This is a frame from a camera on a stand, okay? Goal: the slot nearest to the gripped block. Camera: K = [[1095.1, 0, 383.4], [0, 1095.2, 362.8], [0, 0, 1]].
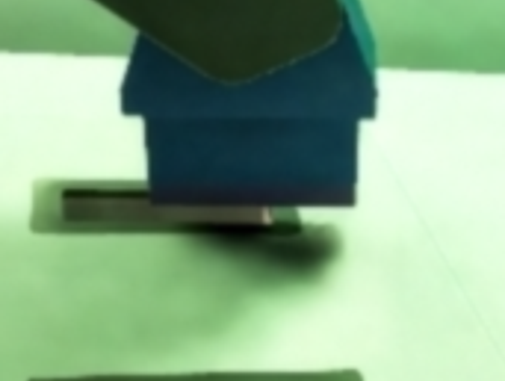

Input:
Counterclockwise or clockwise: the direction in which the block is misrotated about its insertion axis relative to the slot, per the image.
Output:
clockwise
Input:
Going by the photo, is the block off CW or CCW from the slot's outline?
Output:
It's off 10° CW.
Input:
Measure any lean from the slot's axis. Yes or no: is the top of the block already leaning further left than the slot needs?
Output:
yes
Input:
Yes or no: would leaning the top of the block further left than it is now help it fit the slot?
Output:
no
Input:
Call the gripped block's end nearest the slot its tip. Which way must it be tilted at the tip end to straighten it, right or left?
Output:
left
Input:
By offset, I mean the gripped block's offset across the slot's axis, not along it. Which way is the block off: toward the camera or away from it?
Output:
Toward the camera, 2.7 mm.
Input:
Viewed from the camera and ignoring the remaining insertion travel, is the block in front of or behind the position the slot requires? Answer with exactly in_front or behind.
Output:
in_front
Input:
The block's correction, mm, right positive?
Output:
-8.0 mm
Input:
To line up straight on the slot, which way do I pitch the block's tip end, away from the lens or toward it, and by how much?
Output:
Toward the lens, 10°
